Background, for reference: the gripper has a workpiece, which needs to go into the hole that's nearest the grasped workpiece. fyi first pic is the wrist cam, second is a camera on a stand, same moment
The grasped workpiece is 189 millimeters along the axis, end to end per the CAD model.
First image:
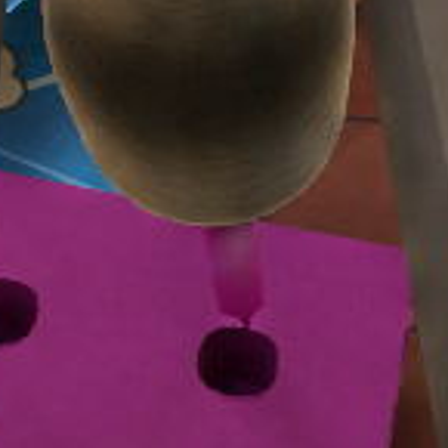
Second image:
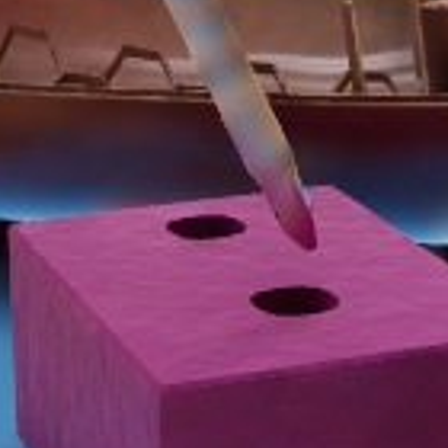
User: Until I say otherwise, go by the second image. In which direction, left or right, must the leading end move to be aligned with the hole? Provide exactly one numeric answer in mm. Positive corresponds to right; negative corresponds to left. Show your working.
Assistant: Leading end at (312, 248), hole at (295, 300)
Gap along the axis ≈ 5.3 mm
Pushed straight in, it lands at (312, 298)
Its miss has a component of 17.6 px right
Scale that way ≈ 9.9 px/mm
Offset = 17.6 / 9.9 = 1.8 mm
=> -1.8
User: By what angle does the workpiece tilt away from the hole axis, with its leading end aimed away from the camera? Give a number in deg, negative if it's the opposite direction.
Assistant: 11
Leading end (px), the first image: (243, 316)
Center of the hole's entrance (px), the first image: (237, 361)
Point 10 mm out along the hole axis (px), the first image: (241, 304)
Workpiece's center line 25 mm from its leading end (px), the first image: (235, 263)
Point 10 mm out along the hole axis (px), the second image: (294, 205)
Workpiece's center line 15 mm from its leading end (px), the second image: (252, 125)
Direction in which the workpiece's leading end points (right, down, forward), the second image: [0.41, 0.82, 0.39]
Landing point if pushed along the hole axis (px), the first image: (241, 346)
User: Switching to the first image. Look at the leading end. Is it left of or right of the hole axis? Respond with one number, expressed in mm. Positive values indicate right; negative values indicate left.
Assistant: 0.3
